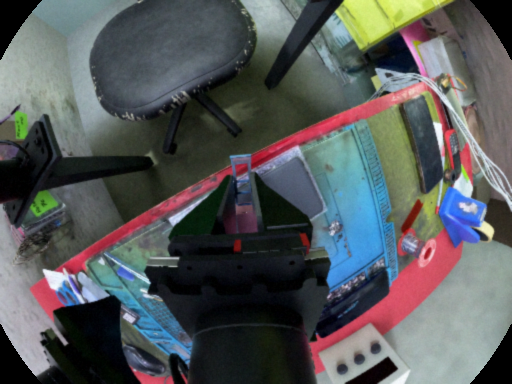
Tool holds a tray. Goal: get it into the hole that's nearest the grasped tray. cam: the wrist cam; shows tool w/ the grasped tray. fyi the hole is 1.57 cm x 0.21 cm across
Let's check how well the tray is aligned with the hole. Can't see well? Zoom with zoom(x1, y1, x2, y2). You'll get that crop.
zoom(200, 120, 310, 230)
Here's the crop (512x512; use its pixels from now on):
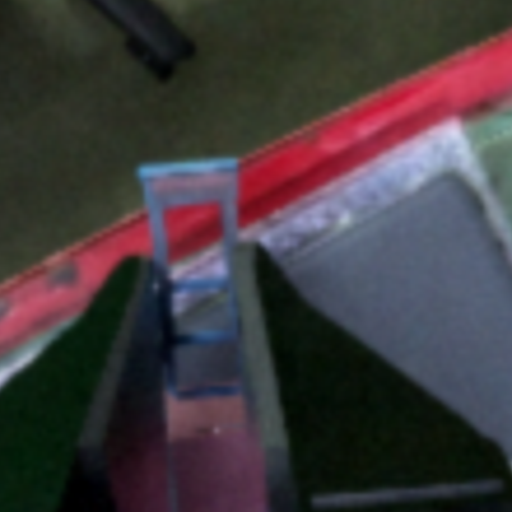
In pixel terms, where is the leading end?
(209, 396)
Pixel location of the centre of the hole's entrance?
(244, 425)
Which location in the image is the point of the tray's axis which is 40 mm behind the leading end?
(189, 175)
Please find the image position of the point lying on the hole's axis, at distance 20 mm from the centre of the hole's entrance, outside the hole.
(236, 318)
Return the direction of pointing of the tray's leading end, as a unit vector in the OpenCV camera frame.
[0.07, 0.94, 0.33]
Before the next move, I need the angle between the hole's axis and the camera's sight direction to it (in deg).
74°
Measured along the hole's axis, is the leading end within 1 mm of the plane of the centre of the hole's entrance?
no
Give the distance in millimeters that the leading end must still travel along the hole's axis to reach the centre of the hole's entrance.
6.8 mm
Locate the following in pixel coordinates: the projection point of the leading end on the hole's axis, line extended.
(241, 389)
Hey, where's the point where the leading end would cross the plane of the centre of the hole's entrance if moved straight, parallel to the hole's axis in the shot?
(212, 433)
